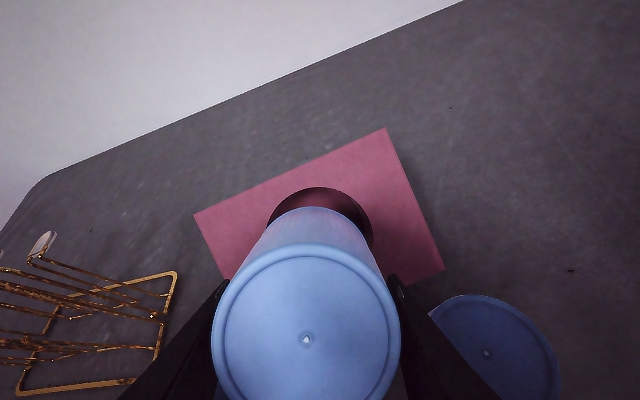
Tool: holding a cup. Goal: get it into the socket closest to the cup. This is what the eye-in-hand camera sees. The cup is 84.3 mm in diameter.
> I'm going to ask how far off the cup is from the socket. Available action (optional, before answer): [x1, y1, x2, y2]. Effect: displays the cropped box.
[120, 10, 510, 400]
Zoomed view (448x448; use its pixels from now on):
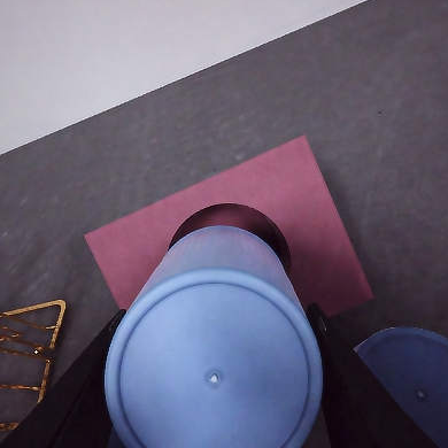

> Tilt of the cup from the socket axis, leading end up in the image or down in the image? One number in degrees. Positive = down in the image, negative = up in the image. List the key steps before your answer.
Leading end at [221, 292]
50 mm back along its center line: [219, 315]
If it were straight, that would be at [218, 327]
The difference has a component of 11.6 px up in the image
At about 2.14 px/mm, that's 11.6 / 2.14 = 5.4 mm
Its tail end leans asin(5.4 / 50) = 6° that way, so its leading end points down in the image
Answer: 6

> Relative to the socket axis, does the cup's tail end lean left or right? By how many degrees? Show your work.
Leading end at [221, 292]
50 mm back along its center line: [219, 315]
If it were straight, that would be at [218, 327]
The difference has a component of 0.6 px right
At about 2.19 px/mm, that's 0.6 / 2.19 = 0.3 mm
Its tail end leans asin(0.3 / 50) = 0° that way
Answer: 0°

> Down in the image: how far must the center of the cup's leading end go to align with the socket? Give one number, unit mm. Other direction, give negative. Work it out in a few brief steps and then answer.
Leading end at [221, 292], socket at [228, 265]
Gap along the axis ≈ 18.2 mm
Pushed straight in, it lands at [221, 284]
Its miss has a component of 18.3 px down in the image
Scale that way ≈ 1.43 px/mm
Offset = 18.3 / 1.43 = 12.8 mm
Answer: -12.8

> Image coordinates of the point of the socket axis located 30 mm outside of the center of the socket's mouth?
[228, 277]

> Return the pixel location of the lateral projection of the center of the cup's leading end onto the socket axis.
[228, 272]
